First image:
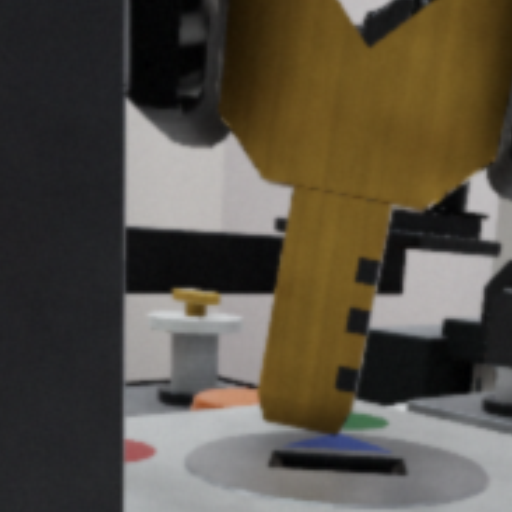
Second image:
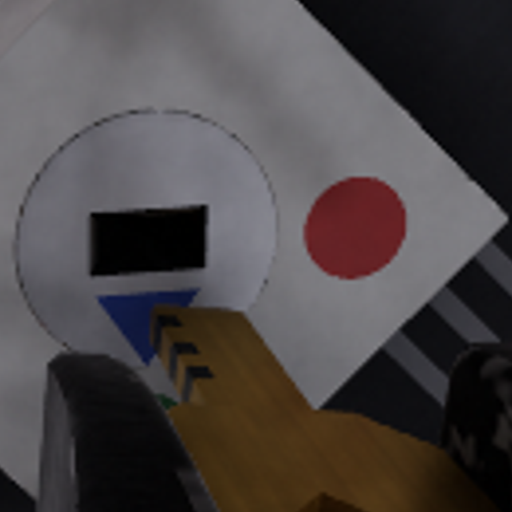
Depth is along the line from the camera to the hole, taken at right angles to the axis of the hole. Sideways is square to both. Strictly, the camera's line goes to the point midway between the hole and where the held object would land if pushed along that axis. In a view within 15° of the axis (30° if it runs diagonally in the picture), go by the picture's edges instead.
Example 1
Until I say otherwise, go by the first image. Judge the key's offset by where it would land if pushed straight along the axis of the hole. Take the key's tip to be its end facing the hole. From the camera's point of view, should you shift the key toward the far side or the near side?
The near side
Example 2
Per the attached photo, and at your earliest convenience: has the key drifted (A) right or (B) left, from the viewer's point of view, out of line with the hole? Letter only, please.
B
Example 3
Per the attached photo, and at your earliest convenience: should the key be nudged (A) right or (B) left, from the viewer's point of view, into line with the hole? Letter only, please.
A
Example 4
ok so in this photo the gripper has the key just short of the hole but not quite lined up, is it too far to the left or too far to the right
too far to the left
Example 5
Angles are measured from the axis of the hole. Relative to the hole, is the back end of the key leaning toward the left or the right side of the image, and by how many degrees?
Toward the right side, 7.3 degrees
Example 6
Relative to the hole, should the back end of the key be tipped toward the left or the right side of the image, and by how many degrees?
Toward the left side, 7.3 degrees
